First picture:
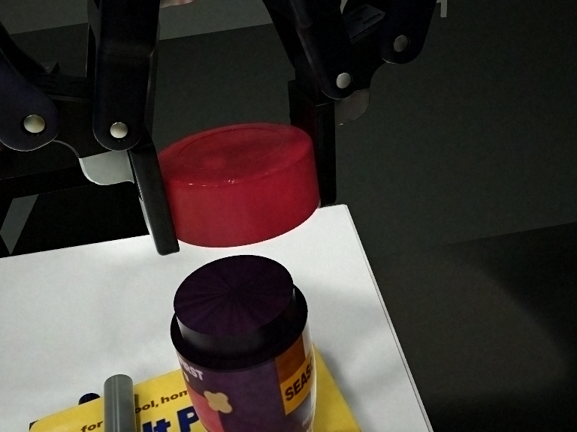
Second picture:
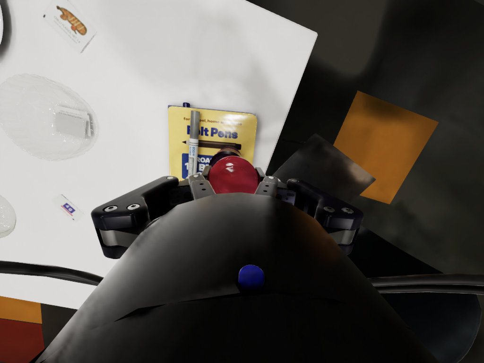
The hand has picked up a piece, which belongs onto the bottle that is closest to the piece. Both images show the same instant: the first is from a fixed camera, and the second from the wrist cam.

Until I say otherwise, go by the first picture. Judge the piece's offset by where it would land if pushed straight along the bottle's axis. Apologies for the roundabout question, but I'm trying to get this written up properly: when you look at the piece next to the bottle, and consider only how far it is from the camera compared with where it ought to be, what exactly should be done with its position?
Move it closer to the camera
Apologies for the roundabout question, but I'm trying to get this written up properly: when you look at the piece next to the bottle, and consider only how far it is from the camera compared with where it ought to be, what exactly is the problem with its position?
It's too far from the camera
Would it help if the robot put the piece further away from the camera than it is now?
No
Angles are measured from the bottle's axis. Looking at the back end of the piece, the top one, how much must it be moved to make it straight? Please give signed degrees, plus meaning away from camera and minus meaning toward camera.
-5°
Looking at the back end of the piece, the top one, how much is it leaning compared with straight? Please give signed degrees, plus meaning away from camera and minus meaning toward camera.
+5°
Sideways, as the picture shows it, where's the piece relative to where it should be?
Too far right
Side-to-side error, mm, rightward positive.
8.7 mm
